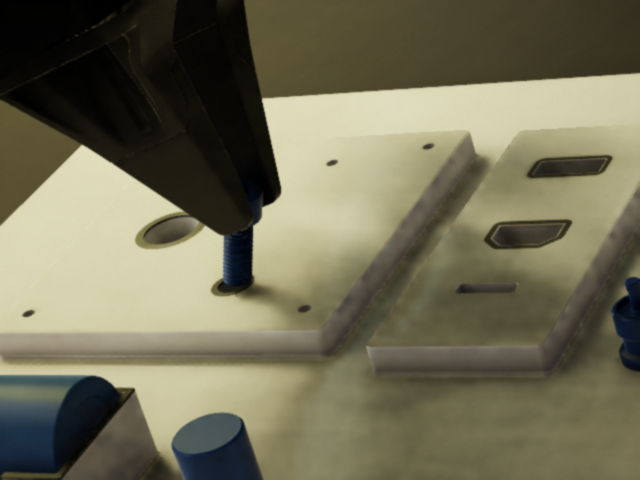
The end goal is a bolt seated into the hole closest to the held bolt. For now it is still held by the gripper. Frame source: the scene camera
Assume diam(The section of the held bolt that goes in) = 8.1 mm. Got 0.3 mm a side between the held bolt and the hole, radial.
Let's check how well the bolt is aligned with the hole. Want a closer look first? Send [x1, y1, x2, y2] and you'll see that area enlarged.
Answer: [200, 200, 300, 300]
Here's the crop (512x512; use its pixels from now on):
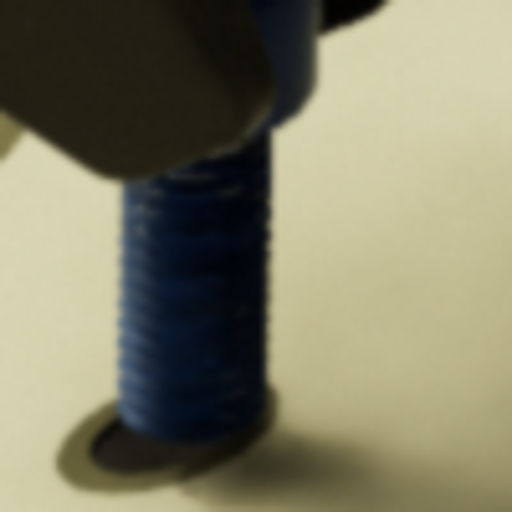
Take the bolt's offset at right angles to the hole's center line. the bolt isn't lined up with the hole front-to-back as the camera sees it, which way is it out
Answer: forward, toward the camera
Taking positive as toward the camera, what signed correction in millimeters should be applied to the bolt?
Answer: -3.8 mm
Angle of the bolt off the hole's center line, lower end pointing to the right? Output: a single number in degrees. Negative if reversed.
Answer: -16
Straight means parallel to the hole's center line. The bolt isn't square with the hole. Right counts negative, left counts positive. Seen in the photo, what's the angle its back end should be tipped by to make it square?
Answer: 16°
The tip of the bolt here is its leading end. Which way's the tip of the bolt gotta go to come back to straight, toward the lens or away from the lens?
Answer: Toward
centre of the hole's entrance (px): (167, 431)
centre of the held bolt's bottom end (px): (192, 406)
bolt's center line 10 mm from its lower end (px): (195, 249)
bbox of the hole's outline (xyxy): [89, 388, 245, 474]
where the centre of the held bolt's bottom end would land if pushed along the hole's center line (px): (207, 450)
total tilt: 18 degrees
